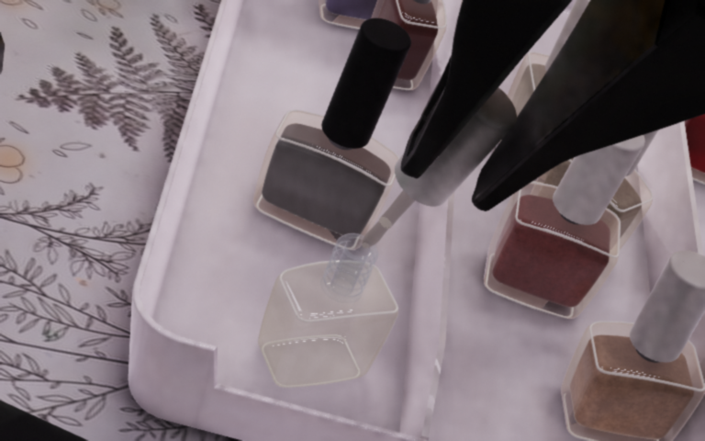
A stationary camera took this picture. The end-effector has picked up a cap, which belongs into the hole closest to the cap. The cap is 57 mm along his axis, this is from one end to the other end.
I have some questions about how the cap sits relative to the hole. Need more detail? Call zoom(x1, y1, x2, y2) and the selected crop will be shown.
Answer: zoom(300, 130, 450, 280)
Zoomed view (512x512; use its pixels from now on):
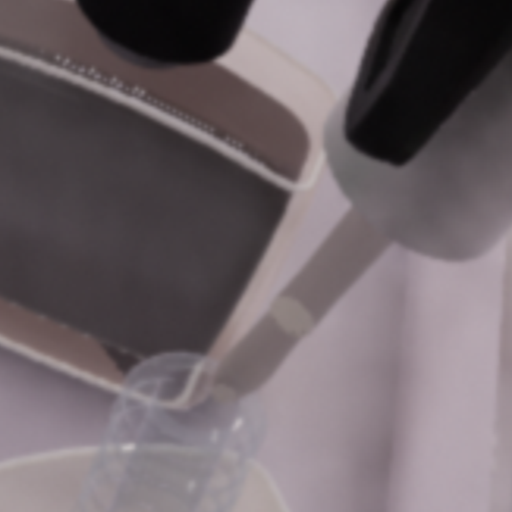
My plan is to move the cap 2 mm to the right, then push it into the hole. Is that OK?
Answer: No. That move goes the wrong way. Swing the cap's rear end 14° to the left, pivoting on its bottom. Shift the cap 2 mm to the left. Then slide it straight in.
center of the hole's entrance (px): x=198, y=400
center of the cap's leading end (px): x=223, y=394
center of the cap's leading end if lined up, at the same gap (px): x=204, y=385
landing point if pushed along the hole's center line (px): x=217, y=409
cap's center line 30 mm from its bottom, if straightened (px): x=346, y=103
